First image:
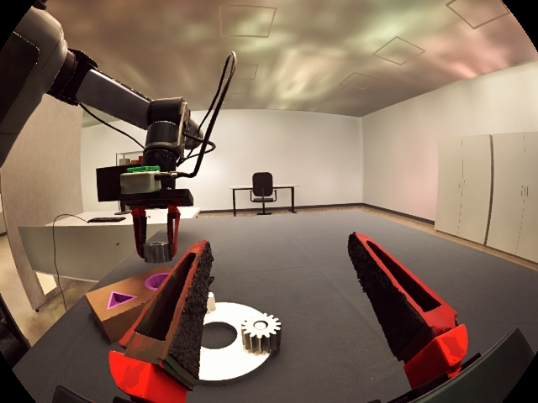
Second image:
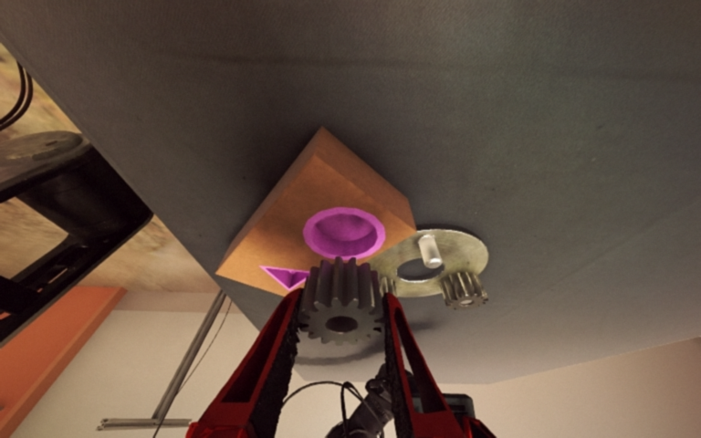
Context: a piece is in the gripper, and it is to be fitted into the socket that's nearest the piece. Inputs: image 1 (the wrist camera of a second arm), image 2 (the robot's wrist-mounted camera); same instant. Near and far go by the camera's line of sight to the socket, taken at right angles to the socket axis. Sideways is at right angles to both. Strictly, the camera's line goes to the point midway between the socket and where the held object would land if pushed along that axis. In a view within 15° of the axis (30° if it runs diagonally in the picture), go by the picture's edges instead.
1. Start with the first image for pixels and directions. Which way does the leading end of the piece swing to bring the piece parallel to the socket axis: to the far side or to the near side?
far side

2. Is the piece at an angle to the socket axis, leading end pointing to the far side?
no

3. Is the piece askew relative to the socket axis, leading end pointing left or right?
left

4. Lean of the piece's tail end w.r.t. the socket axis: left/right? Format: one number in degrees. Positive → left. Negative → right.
-5
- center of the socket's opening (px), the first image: (162, 280)
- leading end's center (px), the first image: (158, 260)
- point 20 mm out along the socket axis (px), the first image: (159, 268)
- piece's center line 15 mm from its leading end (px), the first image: (157, 250)
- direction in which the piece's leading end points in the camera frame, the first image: [0.04, 1.00, -0.06]
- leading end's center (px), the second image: (343, 281)
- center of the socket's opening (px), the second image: (344, 237)
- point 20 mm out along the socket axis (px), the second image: (343, 262)
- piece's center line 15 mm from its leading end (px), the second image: (342, 305)
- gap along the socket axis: 33.3 mm
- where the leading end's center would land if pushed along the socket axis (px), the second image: (344, 237)
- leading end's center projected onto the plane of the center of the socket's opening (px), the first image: (162, 280)
